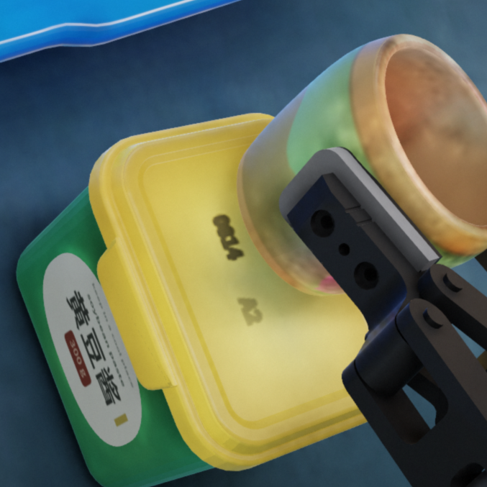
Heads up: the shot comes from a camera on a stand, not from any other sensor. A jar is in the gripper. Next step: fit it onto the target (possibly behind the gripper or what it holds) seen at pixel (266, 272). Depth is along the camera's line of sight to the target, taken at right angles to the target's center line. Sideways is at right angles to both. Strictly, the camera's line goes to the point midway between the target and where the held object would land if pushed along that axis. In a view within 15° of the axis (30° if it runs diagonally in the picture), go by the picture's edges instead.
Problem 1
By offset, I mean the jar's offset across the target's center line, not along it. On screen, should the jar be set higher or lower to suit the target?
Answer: lower

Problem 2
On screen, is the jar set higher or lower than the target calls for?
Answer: higher

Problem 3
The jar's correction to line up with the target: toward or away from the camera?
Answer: Toward

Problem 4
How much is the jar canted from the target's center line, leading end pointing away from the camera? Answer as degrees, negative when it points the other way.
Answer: -14

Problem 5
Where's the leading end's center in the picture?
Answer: (292, 219)

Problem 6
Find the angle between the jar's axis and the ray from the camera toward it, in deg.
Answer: 57°

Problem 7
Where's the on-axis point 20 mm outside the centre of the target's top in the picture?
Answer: (311, 246)

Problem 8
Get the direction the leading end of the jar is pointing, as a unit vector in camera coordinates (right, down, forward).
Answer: [-0.72, 0.39, 0.57]

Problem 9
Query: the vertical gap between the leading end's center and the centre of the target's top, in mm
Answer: 5 mm

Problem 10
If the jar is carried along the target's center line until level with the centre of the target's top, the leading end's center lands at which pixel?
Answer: (281, 226)
